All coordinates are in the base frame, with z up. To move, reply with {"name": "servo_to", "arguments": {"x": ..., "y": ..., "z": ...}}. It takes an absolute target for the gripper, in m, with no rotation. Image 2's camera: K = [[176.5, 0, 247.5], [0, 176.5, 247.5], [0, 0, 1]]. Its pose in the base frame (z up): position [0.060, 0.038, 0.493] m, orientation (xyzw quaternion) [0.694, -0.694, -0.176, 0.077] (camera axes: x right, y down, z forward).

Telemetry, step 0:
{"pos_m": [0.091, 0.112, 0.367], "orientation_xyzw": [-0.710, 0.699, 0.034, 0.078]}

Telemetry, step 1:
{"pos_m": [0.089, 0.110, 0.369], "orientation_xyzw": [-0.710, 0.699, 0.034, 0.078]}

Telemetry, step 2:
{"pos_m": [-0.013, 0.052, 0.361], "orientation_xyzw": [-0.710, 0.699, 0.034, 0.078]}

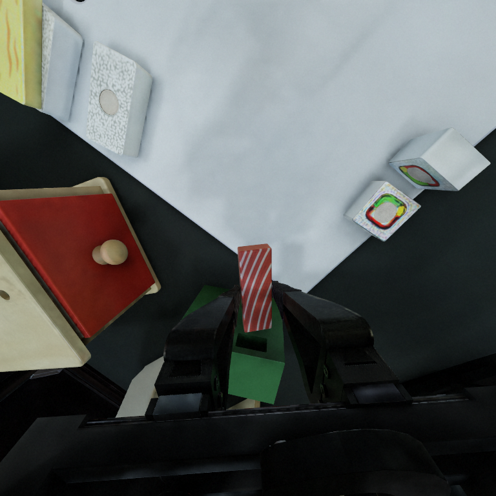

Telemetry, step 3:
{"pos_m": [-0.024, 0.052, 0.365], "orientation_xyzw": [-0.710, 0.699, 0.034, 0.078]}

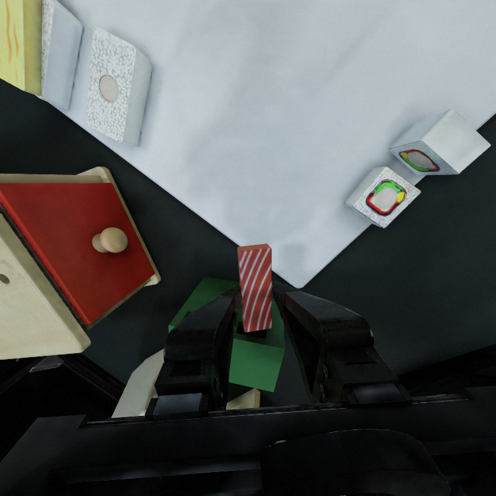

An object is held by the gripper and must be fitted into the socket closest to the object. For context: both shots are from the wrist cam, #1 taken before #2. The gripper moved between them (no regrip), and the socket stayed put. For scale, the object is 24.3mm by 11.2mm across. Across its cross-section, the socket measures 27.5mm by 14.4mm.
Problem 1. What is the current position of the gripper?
[-0.024, 0.052, 0.365]
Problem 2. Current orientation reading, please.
[-0.710, 0.699, 0.034, 0.078]
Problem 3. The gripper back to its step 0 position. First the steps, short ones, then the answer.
Now at [-0.024, 0.052, 0.365]
Move by [0.115, 0.060, 0.002]
x: -0.024 + 0.115 = 0.091
y: 0.052 + 0.060 = 0.112
z: 0.365 + 0.002 = 0.367
Answer: {"name": "servo_to", "arguments": {"x": 0.091, "y": 0.112, "z": 0.367}}
